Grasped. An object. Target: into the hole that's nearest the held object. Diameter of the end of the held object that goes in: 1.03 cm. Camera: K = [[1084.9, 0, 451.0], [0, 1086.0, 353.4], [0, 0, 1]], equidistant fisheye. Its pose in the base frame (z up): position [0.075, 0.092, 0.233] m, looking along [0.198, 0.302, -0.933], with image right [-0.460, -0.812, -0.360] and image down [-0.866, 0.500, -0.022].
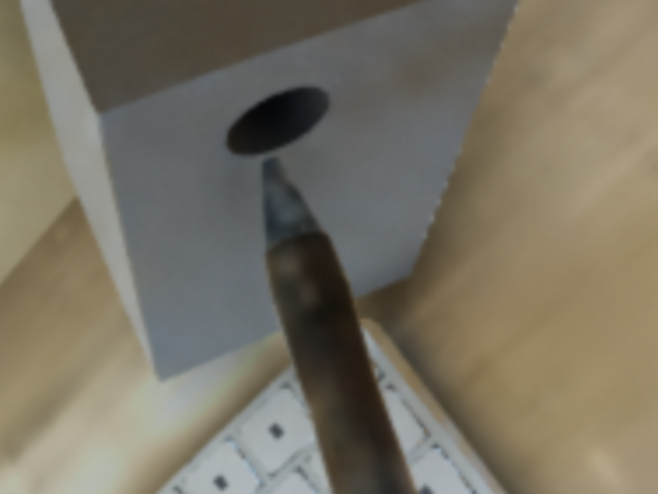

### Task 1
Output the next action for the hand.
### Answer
Swing the object's tail end 8.3° to the right, pivoting on its leading end. Move the object 0.3 cm to the right and 0.5 cm toward the viewer. Then guide it straight in.
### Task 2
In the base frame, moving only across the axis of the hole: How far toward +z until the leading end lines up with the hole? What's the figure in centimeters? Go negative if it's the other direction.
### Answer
+0.3
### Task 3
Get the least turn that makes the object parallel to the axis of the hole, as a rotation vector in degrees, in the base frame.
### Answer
[0, -2, 8]
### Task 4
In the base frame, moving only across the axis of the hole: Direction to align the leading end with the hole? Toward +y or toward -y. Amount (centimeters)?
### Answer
-y, 0.5 cm
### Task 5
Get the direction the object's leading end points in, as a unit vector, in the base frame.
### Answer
[0.99, -0.14, -0.04]
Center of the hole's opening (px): (278, 122)
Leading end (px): (269, 160)
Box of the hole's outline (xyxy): [225, 87, 330, 155]
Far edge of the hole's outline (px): (288, 144)
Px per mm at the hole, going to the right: 7.6
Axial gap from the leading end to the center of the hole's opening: 0.2 cm
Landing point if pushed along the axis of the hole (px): (263, 147)
